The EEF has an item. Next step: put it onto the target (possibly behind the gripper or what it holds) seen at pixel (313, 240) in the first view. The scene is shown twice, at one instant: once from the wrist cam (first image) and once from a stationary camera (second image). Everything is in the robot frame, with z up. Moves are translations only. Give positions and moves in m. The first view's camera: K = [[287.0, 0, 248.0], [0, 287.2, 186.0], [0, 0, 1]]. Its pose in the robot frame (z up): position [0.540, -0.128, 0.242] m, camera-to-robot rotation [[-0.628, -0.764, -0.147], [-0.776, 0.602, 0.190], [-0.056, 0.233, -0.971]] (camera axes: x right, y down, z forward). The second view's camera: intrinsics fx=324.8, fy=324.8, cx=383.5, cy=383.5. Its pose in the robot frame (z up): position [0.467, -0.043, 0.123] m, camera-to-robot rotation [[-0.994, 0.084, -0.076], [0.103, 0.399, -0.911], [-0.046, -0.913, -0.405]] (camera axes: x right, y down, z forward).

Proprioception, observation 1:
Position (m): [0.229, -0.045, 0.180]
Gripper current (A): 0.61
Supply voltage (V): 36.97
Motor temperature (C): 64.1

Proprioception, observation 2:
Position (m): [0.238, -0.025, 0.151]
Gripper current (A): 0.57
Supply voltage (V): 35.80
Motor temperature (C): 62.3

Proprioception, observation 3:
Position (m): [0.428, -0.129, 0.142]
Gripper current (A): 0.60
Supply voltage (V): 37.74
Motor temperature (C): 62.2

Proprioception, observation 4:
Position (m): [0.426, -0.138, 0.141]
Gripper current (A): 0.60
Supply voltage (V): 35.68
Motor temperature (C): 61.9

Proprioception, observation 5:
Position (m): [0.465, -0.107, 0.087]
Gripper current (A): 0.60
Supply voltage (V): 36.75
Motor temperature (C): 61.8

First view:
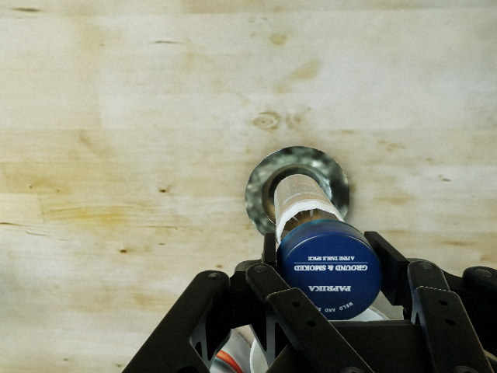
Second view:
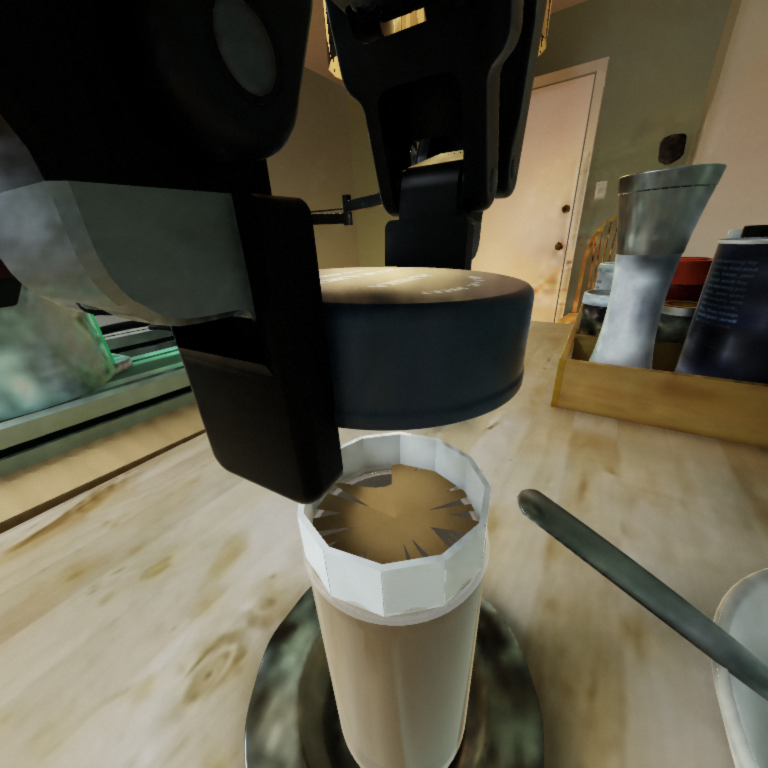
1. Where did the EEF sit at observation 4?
[0.426, -0.138, 0.141]
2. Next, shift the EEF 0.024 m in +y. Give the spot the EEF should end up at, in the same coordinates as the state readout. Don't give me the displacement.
[0.465, -0.083, 0.087]
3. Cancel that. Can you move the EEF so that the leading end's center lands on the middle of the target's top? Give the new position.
[0.465, -0.107, 0.056]
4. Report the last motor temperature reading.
61.8 C
